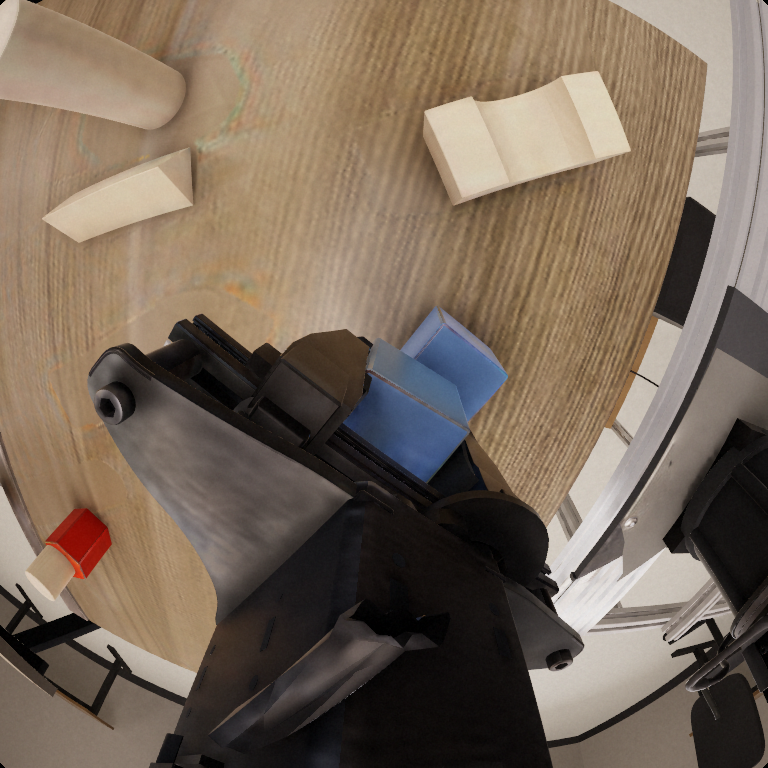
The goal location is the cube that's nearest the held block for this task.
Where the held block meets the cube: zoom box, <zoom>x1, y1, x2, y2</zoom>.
<zoom>220, 190, 620, 590</zoom>
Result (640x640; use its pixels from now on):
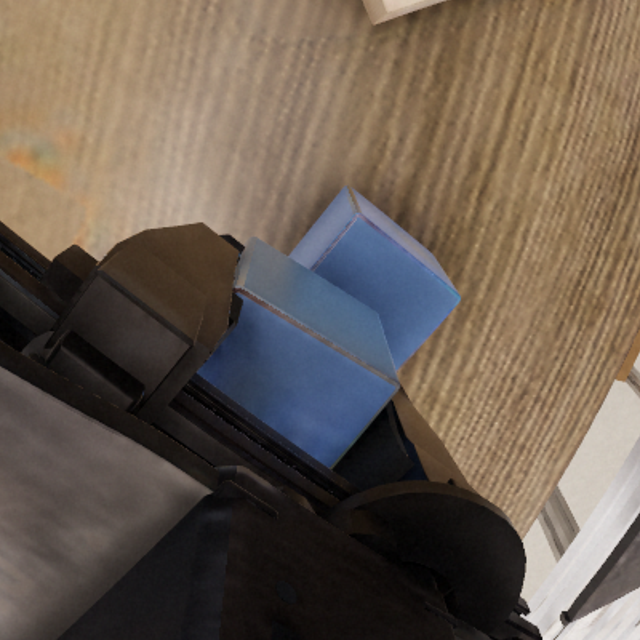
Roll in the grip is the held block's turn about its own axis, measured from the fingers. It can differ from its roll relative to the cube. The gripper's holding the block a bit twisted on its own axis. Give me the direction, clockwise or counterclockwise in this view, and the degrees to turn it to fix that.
Clockwise, 7.4°
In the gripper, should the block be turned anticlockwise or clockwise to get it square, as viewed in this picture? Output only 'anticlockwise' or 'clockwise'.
clockwise
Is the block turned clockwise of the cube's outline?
No.
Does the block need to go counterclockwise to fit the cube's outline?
No
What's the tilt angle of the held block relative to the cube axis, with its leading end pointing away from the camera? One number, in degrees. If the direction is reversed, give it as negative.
+1.9
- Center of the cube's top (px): (365, 313)
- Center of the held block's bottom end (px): (274, 332)
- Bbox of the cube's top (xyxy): [261, 210, 467, 402]
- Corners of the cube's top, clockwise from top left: (357, 210), (467, 299), (371, 402), (261, 326)
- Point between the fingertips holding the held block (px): (275, 352)
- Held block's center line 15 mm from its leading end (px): (270, 367)
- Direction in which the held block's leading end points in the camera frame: [0.06, -0.36, 0.93]
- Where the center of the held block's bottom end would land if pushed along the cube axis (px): (275, 322)
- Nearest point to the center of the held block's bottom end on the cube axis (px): (368, 323)
